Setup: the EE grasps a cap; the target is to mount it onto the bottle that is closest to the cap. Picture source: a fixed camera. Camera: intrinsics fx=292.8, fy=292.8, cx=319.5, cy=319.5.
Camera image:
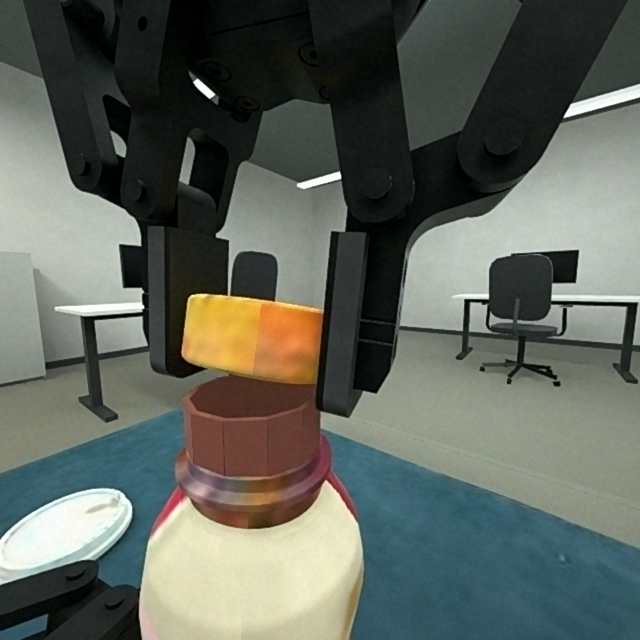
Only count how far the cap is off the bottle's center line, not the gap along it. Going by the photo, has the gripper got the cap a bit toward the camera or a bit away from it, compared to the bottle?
A bit away from the camera, 2.0 mm.

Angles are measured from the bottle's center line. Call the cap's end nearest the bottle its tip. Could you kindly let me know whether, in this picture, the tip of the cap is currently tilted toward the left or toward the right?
The tip is tilted toward the left.

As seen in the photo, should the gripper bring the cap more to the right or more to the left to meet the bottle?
It should bring it more to the left.

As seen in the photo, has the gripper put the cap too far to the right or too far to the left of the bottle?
It has put it too far to the right.

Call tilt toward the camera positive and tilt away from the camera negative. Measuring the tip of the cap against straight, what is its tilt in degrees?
+5.4°
